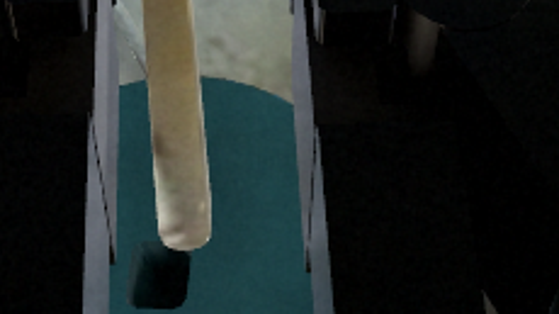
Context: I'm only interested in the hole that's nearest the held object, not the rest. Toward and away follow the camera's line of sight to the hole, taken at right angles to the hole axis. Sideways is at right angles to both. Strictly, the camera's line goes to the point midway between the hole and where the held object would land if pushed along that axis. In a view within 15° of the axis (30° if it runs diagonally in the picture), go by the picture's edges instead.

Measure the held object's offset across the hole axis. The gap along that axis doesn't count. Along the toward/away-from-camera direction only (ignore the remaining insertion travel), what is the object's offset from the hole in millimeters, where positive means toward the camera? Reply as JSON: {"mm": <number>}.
{"mm": 12.4}
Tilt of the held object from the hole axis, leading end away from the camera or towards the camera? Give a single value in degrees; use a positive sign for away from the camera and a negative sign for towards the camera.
-7.9
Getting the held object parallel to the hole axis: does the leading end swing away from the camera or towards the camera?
Away
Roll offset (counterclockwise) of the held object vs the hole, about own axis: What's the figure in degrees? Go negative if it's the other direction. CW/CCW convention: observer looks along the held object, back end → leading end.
+9.3
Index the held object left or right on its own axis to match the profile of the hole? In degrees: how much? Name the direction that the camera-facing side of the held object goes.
9.3° left
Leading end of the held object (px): (185, 229)
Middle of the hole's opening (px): (158, 274)
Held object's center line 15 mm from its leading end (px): (177, 116)
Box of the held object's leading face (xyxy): [161, 204, 210, 255]
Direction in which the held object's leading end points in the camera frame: [0.06, 0.79, 0.62]
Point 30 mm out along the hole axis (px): (85, 152)
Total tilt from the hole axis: 16.8°
